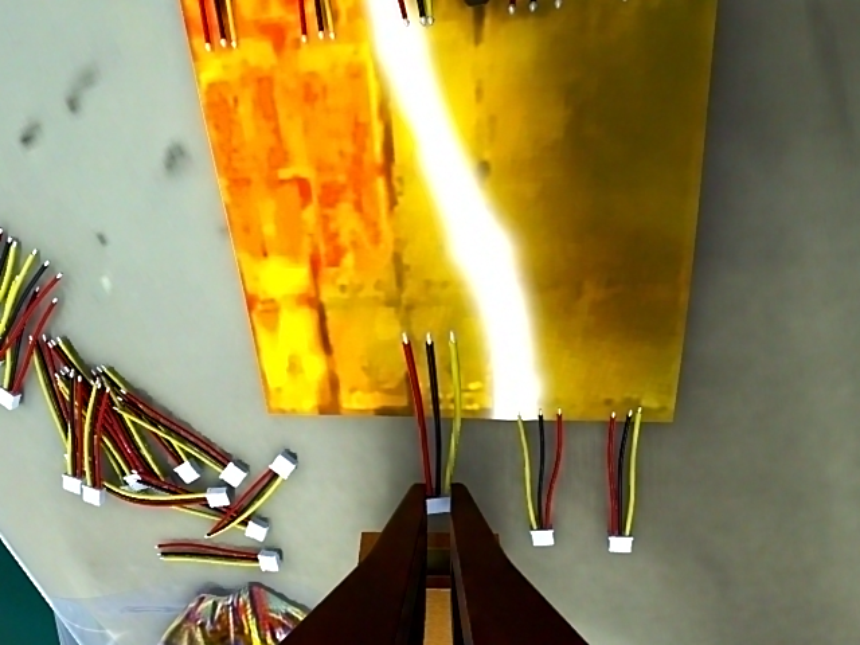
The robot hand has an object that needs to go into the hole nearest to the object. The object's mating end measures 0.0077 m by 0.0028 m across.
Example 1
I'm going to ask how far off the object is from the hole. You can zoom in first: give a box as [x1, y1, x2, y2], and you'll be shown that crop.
[350, 455, 540, 645]
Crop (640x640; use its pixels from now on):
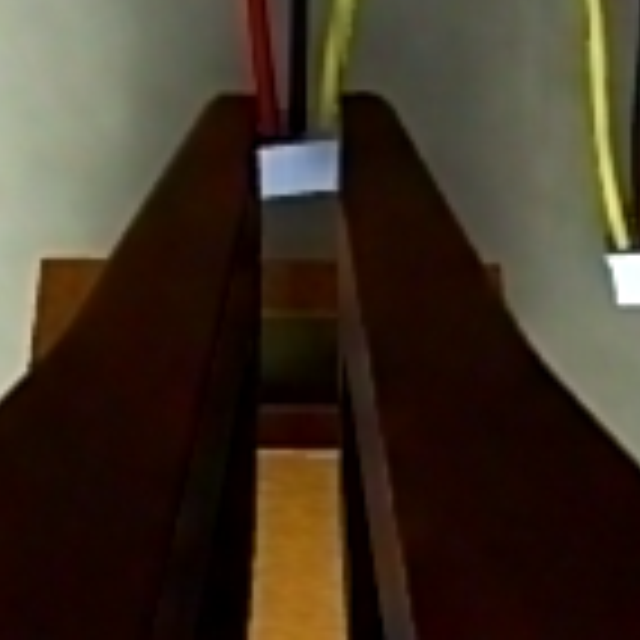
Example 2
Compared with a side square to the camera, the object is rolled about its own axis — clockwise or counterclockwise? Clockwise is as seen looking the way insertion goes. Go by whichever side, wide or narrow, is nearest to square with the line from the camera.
counterclockwise
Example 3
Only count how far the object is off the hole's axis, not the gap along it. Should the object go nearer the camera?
Yes
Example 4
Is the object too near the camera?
No
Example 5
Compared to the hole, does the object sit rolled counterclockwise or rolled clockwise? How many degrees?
counterclockwise, 7 degrees
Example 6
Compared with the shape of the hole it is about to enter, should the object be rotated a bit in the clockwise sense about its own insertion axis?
Yes
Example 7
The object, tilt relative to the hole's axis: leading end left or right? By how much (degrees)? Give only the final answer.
right, 1 degree
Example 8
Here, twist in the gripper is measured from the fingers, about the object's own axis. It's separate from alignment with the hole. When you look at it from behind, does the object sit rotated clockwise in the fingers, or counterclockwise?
counterclockwise
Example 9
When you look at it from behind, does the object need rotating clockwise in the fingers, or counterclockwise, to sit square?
clockwise
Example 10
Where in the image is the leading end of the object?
(295, 178)
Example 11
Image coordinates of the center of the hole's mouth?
(285, 360)
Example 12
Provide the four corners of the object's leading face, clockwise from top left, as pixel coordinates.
(248, 165), (337, 154), (344, 192), (253, 202)
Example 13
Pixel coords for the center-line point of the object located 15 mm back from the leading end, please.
(299, 45)
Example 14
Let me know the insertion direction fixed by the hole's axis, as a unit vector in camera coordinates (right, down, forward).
[-0.03, 0.80, 0.60]
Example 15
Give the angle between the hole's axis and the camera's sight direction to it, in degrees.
27 degrees
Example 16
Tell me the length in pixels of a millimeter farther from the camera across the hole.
14.0
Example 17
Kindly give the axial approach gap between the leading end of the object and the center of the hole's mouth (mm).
15 mm
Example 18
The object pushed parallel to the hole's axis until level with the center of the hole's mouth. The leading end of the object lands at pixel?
(288, 295)
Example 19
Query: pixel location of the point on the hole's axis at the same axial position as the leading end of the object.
(292, 245)
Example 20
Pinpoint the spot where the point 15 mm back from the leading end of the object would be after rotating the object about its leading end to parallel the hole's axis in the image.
(304, 40)
